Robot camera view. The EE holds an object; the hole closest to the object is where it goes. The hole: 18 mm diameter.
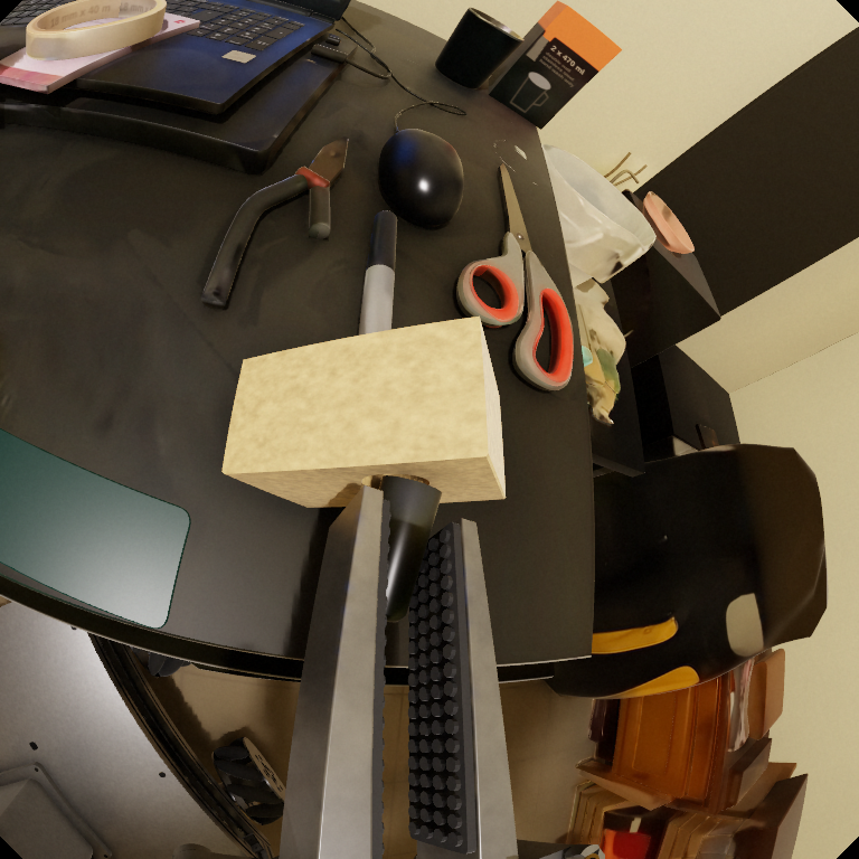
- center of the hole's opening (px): (395, 482)
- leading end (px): (412, 485)
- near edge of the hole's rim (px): (394, 473)
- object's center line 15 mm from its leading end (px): (395, 543)
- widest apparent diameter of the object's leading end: 62 px
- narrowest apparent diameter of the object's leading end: 10 px
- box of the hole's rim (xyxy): [361, 473, 429, 490]
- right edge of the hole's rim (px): (429, 483)
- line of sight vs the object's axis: 81°
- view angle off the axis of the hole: 76°
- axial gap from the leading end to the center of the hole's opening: 2 mm
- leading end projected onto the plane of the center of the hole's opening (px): (412, 477)
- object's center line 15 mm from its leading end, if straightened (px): (411, 545)
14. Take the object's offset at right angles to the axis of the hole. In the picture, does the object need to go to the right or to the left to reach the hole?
It needs to go to the left.
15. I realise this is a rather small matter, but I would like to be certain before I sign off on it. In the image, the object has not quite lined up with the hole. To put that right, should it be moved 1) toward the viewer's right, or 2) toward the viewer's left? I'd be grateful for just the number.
2
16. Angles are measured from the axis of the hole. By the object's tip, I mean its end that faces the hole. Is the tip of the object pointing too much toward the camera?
Yes
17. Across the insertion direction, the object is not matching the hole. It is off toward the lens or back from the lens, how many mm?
Toward the lens, 6 mm.
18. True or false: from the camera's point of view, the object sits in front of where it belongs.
True
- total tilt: 15°
